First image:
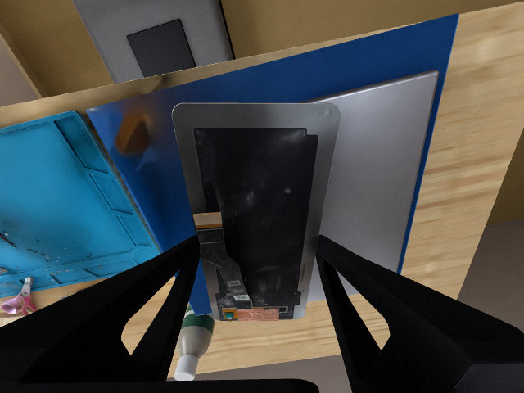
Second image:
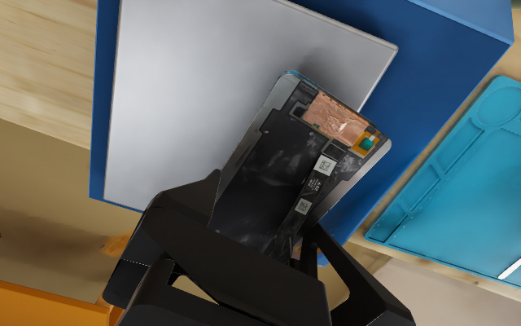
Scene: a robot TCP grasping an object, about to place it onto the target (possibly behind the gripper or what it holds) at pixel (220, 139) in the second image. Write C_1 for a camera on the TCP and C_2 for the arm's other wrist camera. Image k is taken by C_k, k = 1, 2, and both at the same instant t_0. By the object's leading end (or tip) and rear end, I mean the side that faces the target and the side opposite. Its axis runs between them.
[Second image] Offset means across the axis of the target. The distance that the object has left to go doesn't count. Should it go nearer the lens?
Yes
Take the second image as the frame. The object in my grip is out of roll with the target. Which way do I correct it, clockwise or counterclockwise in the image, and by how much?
Counterclockwise, by 10°.
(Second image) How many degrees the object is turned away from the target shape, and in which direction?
10° clockwise
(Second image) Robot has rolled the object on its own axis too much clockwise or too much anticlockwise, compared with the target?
clockwise
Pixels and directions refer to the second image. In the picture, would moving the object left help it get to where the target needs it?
Yes
